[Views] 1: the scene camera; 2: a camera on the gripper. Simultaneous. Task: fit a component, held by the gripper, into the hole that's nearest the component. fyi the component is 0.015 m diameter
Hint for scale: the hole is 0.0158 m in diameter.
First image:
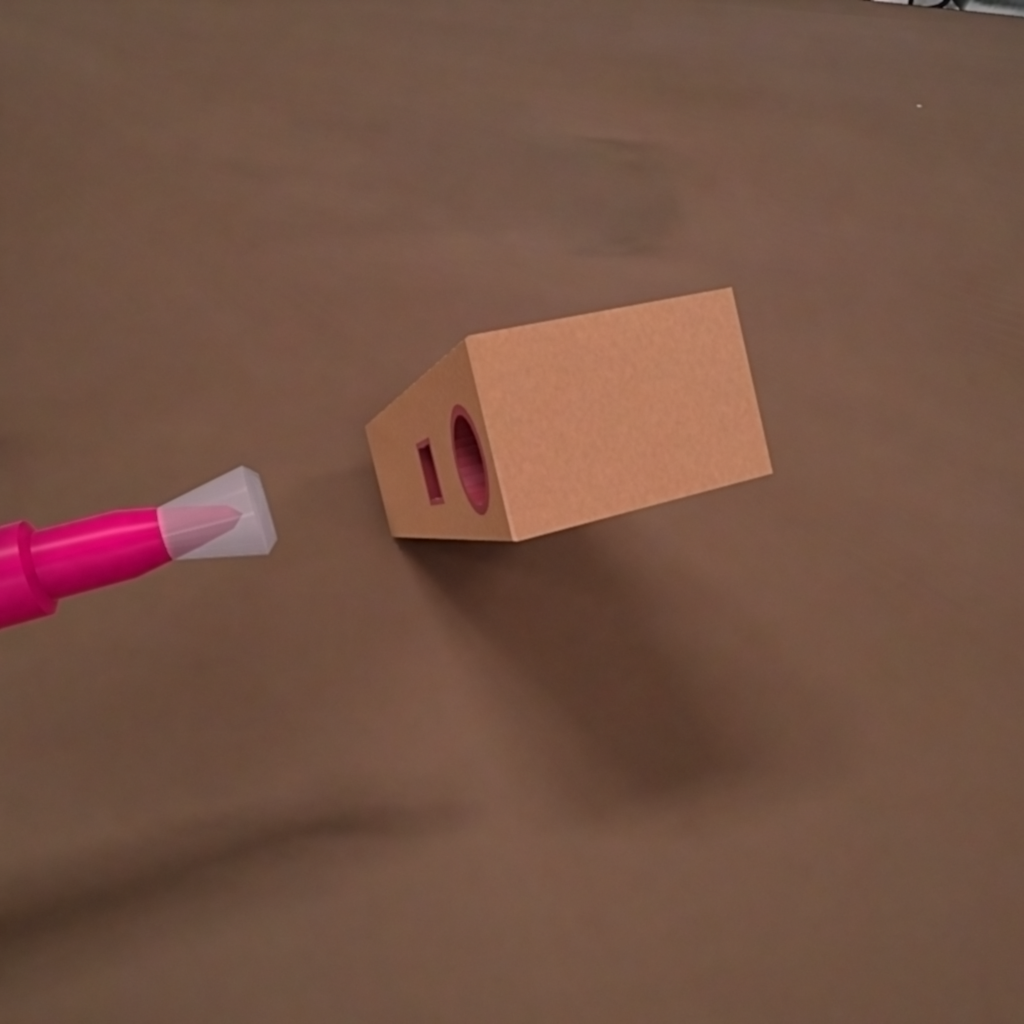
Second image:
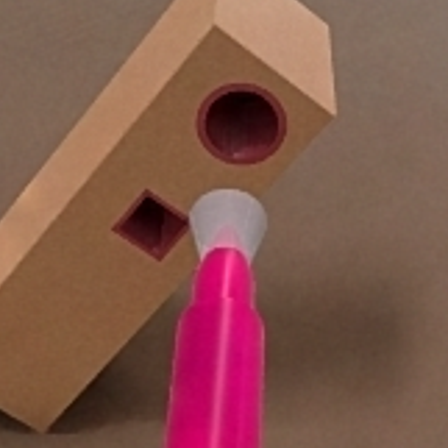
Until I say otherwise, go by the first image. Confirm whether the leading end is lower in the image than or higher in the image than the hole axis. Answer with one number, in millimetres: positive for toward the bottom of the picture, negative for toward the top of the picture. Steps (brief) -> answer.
Leading end at (267, 506), hole at (469, 460)
Gap along the axis ≈ 34.1 mm
Pushed straight in, it lands at (464, 461)
Its miss has a component of 0.2 px toward the bottom of the picture
Scale that way ≈ 5.78 px/mm
Offset = 0.2 / 5.78 = 0.0 mm
So: 0.0
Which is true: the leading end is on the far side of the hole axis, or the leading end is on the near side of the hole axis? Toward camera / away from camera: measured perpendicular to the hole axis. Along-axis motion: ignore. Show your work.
The first image: leading end at (267, 506), hole at (469, 460)
The second image: leading end at (228, 215), hole at (241, 124)
Let g be the gap along the axis, d the offset away from the first image's camera, and s the offset downward in the first image
s ≈ 0.0 mm
In the first image it looks 33.6 mm out along the axis: 0.96 g + 0.26 d = 33.6
In the second image it looks -1.7 mm across the axis (right is positive): -0.6 d + 0.8 s = -1.7
Solving: g = 34.2 mm, d = 2.8 mm
So: far side
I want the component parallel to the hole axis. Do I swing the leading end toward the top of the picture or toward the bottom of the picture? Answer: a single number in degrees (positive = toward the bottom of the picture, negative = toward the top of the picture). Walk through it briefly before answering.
Leading end at (267, 506)
30 mm back along its center line: (73, 558)
If it were straight, that would be at (68, 552)
The difference has a component of 6.7 px toward the bottom of the picture
At about 6.54 px/mm, that's 6.7 / 6.54 = 1.0 mm
Its back end leans asin(1.0 / 30) = 2° that way, so its leading end points toward the top of the picture
So: +2
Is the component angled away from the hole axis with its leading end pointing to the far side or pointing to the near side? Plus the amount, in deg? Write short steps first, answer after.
Leading end at (267, 506)
30 mm back along its center line: (73, 558)
If it were straight, that would be at (68, 552)
The difference has a component of 2.3 px to the far side
At about 1.29 px/mm, that's 2.3 / 1.29 = 1.8 mm
Its back end leans asin(1.8 / 30) = 3° that way, so its leading end points to the near side
So: 3° to the near side
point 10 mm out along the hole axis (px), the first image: (413, 473)
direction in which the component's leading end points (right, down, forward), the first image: [0.93, -0.27, 0.24]
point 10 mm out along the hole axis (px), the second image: (240, 146)
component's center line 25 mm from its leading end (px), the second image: (223, 295)
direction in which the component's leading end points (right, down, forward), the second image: [0.00, -0.66, 0.75]
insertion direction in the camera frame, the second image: [-0.01, -0.61, 0.79]
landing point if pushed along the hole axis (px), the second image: (233, 134)
